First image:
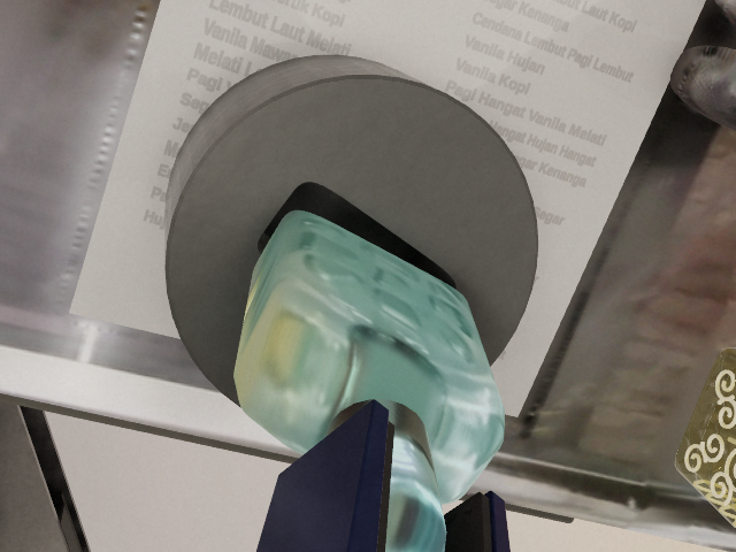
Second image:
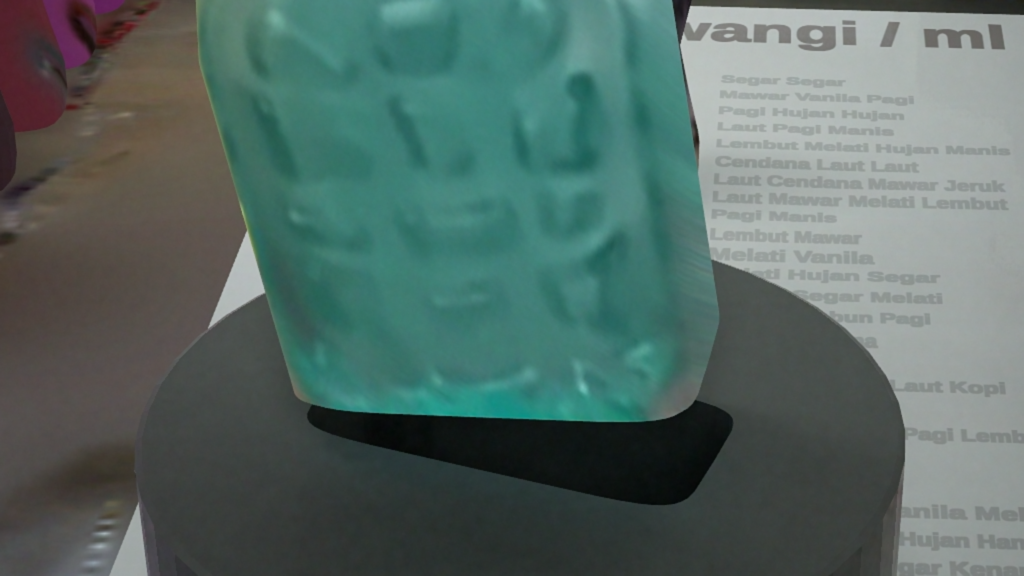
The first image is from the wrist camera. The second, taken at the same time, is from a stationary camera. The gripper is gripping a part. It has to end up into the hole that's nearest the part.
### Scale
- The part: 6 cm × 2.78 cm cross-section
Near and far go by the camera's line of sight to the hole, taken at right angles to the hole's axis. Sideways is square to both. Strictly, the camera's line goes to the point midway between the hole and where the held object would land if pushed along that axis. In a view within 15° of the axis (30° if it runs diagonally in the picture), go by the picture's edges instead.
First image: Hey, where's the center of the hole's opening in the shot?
[360, 268]
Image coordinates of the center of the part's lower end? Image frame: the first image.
[361, 288]
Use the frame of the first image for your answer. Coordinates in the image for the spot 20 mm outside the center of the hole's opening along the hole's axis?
[375, 291]
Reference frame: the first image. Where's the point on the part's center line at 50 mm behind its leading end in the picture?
[369, 377]
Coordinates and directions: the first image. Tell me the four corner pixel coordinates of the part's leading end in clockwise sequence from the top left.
[293, 199], [474, 297], [424, 369], [246, 279]
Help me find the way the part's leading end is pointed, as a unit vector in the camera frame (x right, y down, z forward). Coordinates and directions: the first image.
[-0.04, -0.40, 0.92]
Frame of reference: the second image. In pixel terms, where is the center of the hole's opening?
[519, 418]
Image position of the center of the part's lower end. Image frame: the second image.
[507, 361]
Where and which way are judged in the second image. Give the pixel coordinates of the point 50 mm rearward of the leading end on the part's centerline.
[443, 69]
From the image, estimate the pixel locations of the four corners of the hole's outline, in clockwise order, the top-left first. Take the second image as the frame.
[376, 331], [745, 409], [680, 515], [291, 426]
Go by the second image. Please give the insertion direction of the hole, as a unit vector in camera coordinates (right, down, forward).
[0.02, 0.86, 0.51]
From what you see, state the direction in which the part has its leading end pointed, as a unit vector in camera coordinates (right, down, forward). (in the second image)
[0.17, 0.79, 0.59]
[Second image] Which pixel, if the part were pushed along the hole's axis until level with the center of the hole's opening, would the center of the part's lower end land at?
[509, 427]
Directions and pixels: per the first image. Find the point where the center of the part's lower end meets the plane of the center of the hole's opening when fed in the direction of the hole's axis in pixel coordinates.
[353, 275]
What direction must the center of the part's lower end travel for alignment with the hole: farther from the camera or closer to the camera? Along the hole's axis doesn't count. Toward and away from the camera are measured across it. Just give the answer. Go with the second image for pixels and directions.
Farther
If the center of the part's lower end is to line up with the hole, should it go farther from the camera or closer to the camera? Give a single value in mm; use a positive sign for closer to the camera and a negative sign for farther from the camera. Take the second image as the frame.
-2.4
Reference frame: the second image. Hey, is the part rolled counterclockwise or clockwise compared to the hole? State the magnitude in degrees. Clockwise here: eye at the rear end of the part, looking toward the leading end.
Counterclockwise, 8°
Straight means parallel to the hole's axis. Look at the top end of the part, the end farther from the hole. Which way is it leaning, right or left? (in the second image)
Left
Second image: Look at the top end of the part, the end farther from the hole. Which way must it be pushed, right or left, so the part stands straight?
Right
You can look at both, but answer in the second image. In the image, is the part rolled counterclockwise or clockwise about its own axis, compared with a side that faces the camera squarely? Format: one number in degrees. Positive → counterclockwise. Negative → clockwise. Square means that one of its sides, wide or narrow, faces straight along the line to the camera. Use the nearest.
-23
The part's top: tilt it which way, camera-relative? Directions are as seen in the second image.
Away from the camera.
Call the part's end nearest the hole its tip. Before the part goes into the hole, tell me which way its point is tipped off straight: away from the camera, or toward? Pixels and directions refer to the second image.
Away
